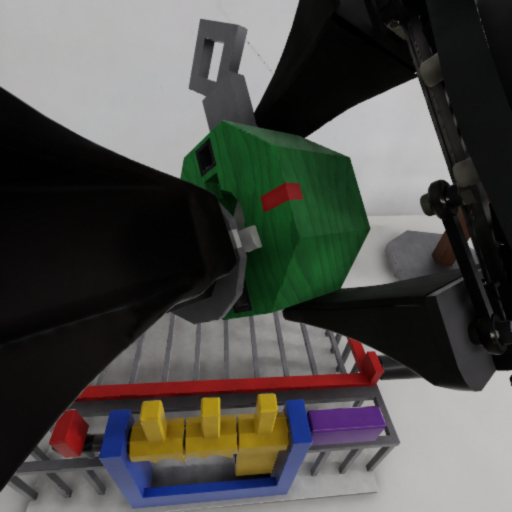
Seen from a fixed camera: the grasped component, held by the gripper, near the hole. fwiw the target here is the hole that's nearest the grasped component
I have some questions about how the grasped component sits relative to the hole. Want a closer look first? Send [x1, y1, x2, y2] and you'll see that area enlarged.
[80, 80, 350, 350]
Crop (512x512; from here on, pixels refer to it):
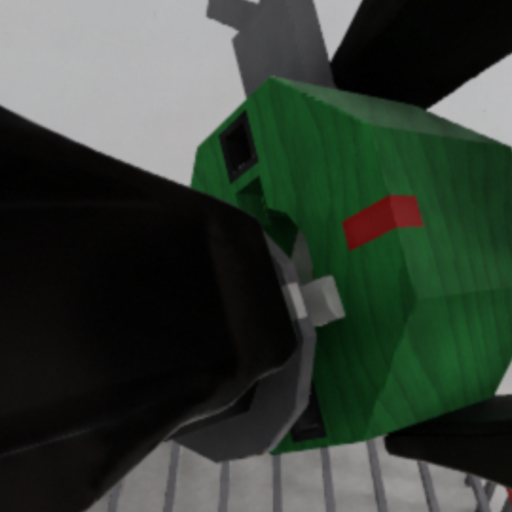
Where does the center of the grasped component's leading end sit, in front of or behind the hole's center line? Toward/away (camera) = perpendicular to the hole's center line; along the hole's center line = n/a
In front
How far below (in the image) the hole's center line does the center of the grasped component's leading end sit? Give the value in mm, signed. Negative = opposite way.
8.6
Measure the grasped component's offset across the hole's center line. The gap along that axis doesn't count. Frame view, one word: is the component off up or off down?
down
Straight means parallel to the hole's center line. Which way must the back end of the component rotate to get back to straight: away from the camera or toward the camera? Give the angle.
Away from the camera, 12°
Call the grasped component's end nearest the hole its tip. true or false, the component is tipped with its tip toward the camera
false
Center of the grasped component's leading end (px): (267, 324)
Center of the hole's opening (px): (270, 276)
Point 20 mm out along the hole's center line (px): (173, 284)
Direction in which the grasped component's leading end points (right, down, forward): [0.57, -0.15, 0.81]
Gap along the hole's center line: 4.8 mm
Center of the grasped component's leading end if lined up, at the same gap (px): (249, 278)
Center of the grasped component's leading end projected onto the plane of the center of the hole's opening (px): (288, 321)
